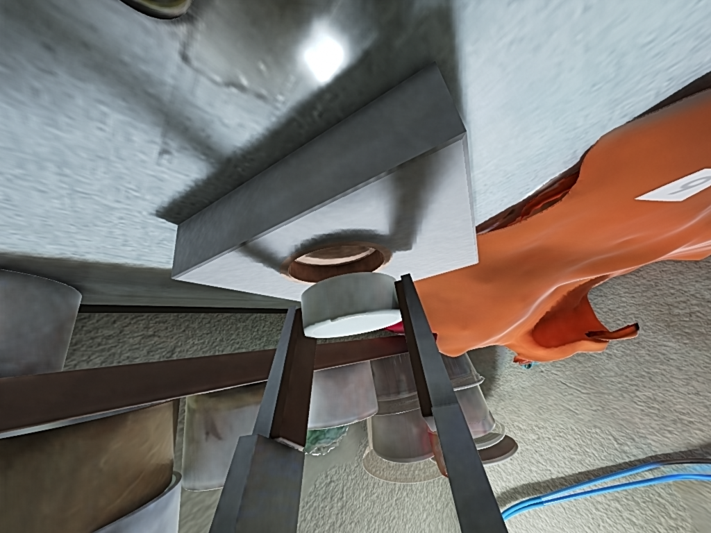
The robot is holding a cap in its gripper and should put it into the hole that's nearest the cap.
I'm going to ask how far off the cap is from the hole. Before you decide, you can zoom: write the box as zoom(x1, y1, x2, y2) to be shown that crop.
zoom(210, 160, 450, 400)
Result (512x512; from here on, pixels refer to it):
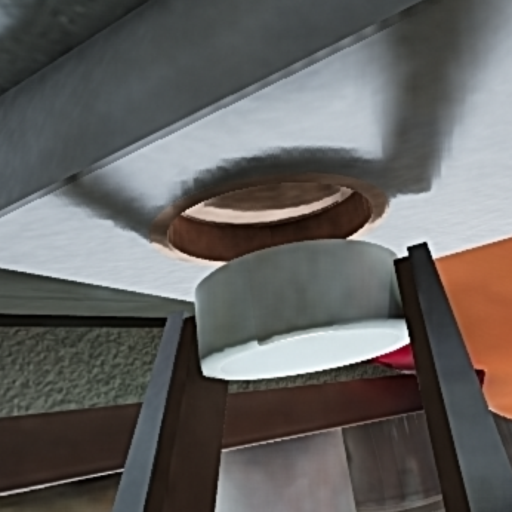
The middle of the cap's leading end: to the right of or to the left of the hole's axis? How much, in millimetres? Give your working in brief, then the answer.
Leading end at (297, 278), hole at (272, 229)
Gap along the axis ≈ 11.5 mm
Pushed straight in, it lands at (289, 226)
Its miss has a component of 17.7 px to the right
Scale that way ≈ 4.74 px/mm
Offset = 17.7 / 4.74 = 3.7 mm
=> right, 3.7 mm
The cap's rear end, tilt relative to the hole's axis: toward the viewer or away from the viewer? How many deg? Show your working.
If it were straight, the cap would be seen about 75° from end-on
It's seen about 72° from end-on
Its rear end leans 75 - 72 = 3° toward the viewer, so its leading end points away from the viewer
=> toward, 3 degrees
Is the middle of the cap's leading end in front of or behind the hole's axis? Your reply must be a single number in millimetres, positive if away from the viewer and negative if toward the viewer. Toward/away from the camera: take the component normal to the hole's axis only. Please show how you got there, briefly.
Leading end at (297, 278), hole at (272, 229)
Gap along the axis ≈ 11.5 mm
Pushed straight in, it lands at (289, 226)
Its miss has a component of 0.1 px toward the viewer
Scale that way ≈ 1.7 px/mm
Offset = 0.1 / 1.7 = 0.1 mm
=> -0.1
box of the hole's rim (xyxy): [167, 182, 372, 262]
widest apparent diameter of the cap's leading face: 207 px
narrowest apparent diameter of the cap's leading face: 65 px
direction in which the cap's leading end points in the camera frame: [-0.17, -0.90, 0.40]
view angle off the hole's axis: 69 degrees
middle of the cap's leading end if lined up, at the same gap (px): (279, 281)
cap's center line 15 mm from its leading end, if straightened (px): (309, 353)
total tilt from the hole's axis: 3 degrees
